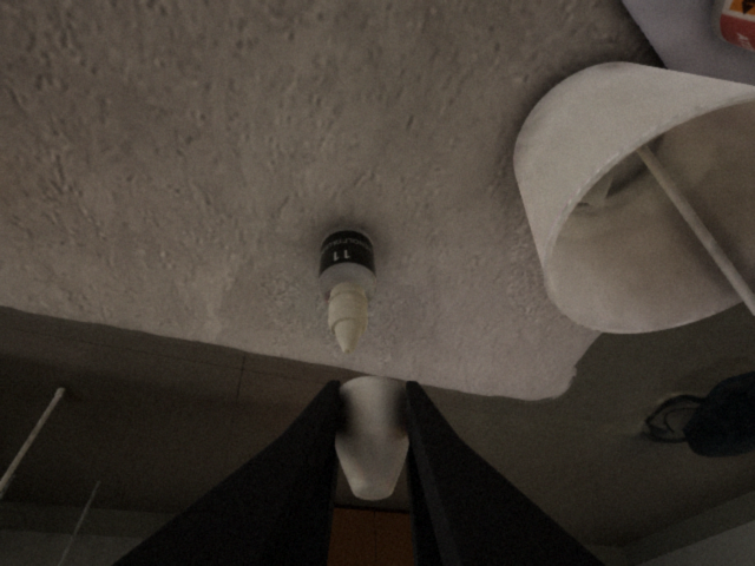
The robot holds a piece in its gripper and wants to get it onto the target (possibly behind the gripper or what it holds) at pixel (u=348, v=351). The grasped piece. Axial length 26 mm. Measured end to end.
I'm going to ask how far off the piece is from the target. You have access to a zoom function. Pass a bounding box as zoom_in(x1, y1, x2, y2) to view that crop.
zoom_in(230, 280, 490, 540)
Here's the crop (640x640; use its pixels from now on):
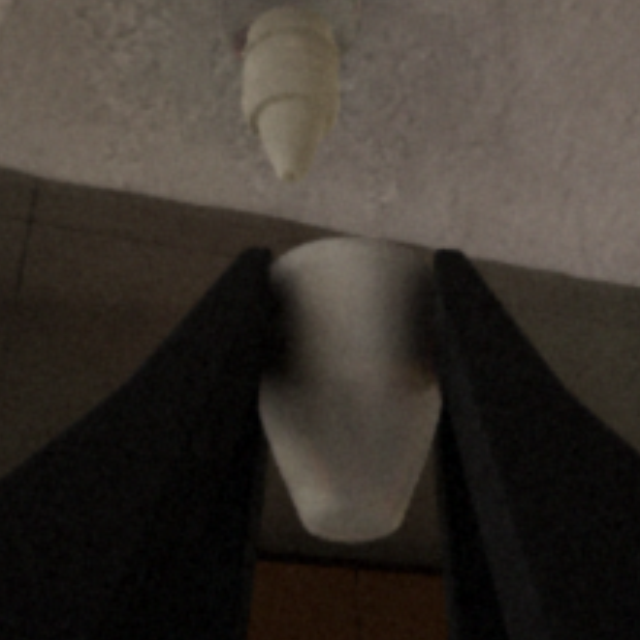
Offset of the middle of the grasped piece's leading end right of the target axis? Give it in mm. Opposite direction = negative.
7
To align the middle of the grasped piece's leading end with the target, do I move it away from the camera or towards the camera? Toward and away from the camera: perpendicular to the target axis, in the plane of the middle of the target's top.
Away
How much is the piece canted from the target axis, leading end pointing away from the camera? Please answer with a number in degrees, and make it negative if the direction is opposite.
-1
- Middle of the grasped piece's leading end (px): [348, 285]
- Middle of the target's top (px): [292, 177]
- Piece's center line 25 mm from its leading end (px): [352, 519]
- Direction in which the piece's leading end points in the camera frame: [-0.03, -0.67, 0.74]
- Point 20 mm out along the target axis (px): [288, 315]
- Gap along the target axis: 19 mm
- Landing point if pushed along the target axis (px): [345, 155]
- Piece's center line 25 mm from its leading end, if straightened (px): [354, 518]
